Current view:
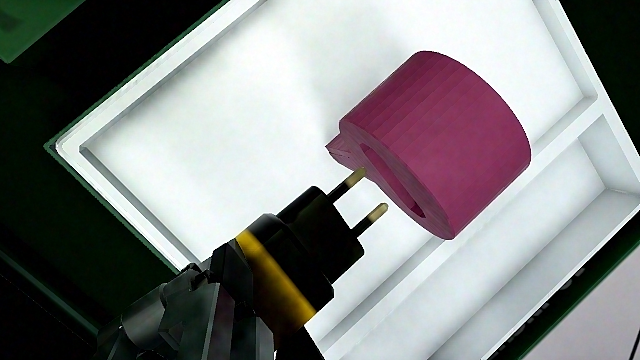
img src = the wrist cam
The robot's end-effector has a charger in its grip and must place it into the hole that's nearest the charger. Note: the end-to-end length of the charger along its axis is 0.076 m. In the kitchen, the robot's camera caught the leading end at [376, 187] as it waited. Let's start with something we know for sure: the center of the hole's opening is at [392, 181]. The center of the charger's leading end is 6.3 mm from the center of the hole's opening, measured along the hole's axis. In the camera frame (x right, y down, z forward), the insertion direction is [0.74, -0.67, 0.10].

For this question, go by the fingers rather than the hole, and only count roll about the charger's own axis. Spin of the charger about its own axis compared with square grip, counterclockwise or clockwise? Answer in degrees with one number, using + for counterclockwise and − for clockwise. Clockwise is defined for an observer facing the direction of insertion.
-6

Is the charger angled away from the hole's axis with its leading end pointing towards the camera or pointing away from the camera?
away
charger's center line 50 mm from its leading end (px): [276, 274]
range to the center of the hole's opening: 18.3 cm
